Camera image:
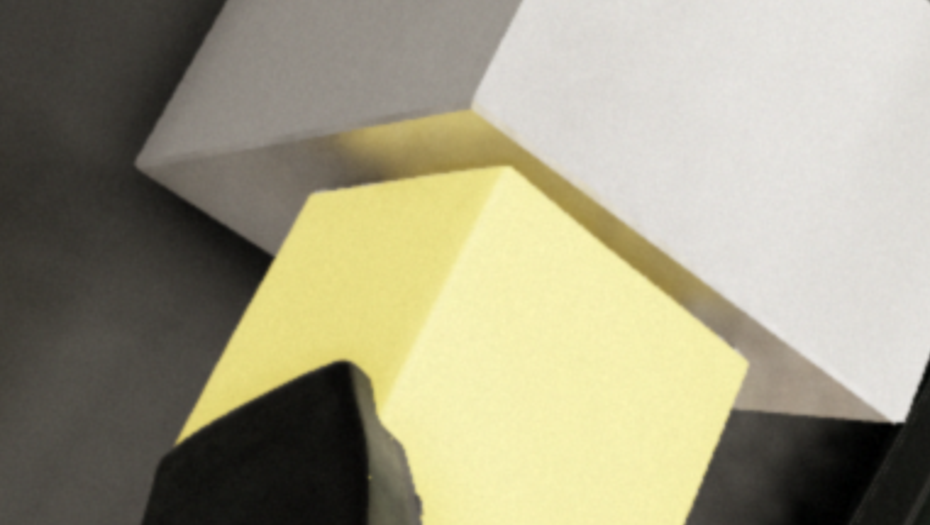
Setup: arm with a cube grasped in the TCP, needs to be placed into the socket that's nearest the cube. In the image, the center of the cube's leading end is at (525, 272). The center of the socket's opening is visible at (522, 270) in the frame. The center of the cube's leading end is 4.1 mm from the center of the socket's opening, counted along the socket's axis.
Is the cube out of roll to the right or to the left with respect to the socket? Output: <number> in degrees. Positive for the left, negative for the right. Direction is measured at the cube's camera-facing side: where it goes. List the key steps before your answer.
Across its leading end, its midline runs from (401, 175) to (637, 360)
Matched to the socket, that would run from (396, 175) to (642, 360)
So it's rolled about 3° to the right
So: -3
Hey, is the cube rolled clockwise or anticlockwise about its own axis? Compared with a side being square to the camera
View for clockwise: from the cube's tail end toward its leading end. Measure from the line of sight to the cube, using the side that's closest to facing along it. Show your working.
Across its leading end, its midline runs from (401, 175) to (637, 360)
Square to the camera, that would run from (369, 197) to (682, 347)
So it's rolled about 33° clockwise
So: clockwise
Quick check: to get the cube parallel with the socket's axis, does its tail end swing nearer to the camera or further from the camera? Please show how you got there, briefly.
If it were straight, the cube would be seen about 73° from end-on
It's seen about 70° from end-on
Its tail end leans 73 - 70 = 3° nearer to the camera, so its leading end points further from the camera
So: further
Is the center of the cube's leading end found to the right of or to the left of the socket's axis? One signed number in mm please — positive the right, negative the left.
0.4
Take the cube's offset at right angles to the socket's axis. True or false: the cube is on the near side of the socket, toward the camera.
True
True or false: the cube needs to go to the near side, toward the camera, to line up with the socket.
False
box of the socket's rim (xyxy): [311, 168, 750, 358]
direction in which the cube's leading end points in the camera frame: [0.41, -0.84, 0.36]
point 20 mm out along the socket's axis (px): (443, 435)
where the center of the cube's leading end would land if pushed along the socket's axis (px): (541, 237)
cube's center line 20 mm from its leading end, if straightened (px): (440, 452)
